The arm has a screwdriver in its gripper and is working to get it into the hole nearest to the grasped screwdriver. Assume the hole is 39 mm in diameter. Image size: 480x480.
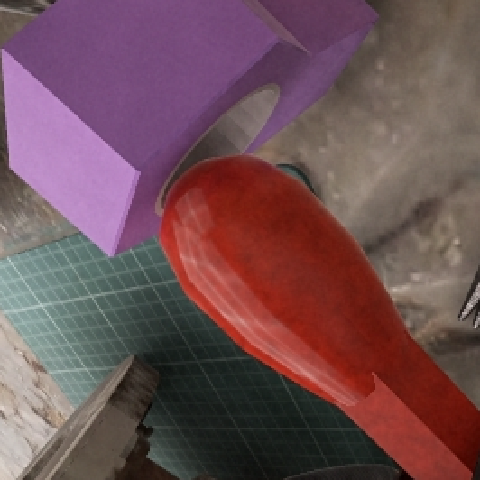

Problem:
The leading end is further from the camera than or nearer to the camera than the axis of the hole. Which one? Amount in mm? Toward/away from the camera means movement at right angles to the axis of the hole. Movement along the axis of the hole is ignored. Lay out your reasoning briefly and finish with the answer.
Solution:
Leading end at (191, 181), hole at (220, 152)
Gap along the axis ≈ 2.3 mm
Pushed straight in, it lands at (183, 174)
Its miss has a component of 11.5 px nearer to the camera
Scale that way ≈ 1.06 px/mm
Offset = 11.5 / 1.06 = 10.8 mm
Answer: Nearer, 10.8 mm
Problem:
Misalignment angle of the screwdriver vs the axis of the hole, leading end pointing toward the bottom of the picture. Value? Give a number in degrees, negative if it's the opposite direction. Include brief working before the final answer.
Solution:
Leading end at (191, 181)
50 mm back along its center line: (350, 343)
If it were straight, that would be at (354, 332)
The difference has a component of 10.1 px toward the bottom of the picture
At about 4.48 px/mm, that's 10.1 / 4.48 = 2.3 mm
Its back end leans asin(2.3 / 50) = 3° that way, so its leading end points toward the top of the picture
Answer: -3
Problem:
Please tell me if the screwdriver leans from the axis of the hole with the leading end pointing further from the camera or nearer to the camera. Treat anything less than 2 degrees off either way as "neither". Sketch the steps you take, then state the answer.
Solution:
If it were straight, the screwdriver would be seen about 77° from end-on
It's seen about 72° from end-on
Its back end leans 77 - 72 = 5° nearer to the camera, so its leading end points further from the camera
Answer: Further
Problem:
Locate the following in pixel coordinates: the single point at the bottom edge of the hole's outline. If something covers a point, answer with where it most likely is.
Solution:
(164, 210)
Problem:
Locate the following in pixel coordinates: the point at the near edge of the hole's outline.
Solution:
(206, 133)
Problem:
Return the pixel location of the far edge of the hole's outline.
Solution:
(230, 165)
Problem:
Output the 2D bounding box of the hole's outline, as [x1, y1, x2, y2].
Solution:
[160, 89, 275, 210]
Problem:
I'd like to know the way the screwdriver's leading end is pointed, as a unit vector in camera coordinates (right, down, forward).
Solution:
[-0.70, -0.71, 0.02]
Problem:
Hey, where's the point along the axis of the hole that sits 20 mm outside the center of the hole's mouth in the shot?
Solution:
(280, 208)
